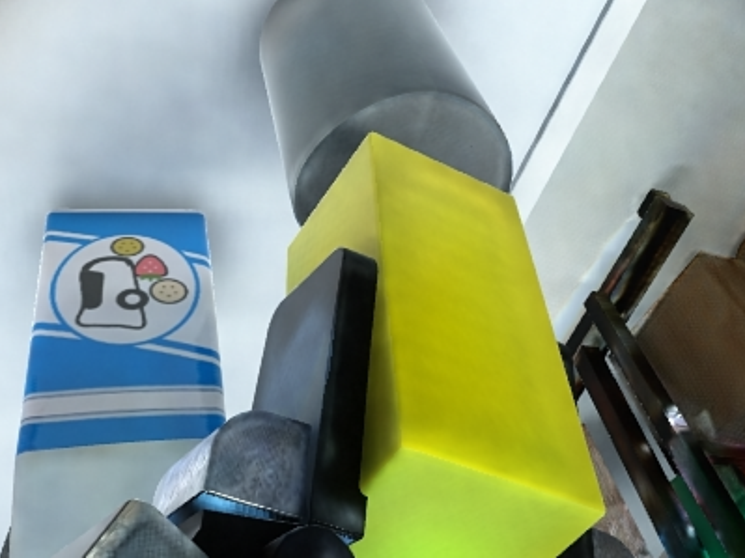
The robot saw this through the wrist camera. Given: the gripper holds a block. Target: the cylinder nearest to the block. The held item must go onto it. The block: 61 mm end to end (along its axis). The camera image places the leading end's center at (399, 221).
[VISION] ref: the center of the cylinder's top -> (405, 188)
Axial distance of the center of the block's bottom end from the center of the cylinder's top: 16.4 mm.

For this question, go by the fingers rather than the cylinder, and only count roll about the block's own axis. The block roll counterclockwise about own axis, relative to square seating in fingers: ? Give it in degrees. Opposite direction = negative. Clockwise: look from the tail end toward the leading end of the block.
+2

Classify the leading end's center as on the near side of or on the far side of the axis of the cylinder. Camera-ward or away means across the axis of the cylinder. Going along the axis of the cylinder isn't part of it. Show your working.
Leading end at (399, 221), cylinder at (405, 188)
Gap along the axis ≈ 16.4 mm
Pushed straight on, it lands at (379, 168)
Its miss has a component of 27.5 px to the near side
Scale that way ≈ 4.12 px/mm
Offset = 27.5 / 4.12 = 6.7 mm
Answer: near side

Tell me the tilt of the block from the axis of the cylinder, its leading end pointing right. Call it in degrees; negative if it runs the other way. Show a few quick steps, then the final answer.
Leading end at (399, 221)
50 mm back along its center line: (431, 470)
If it were straight, that would be at (488, 456)
The difference has a component of 58.8 px left
At about 7.68 px/mm, that's 58.8 / 7.68 = 7.7 mm
Its tail end leans asin(7.7 / 50) = 9° that way, so its leading end points right
Answer: +9

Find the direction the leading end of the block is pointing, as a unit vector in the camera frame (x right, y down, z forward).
[-0.09, -0.55, 0.83]

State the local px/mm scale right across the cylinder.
5.2

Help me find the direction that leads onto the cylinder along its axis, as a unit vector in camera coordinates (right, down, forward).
[-0.24, -0.51, 0.82]

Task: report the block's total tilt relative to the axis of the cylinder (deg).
9
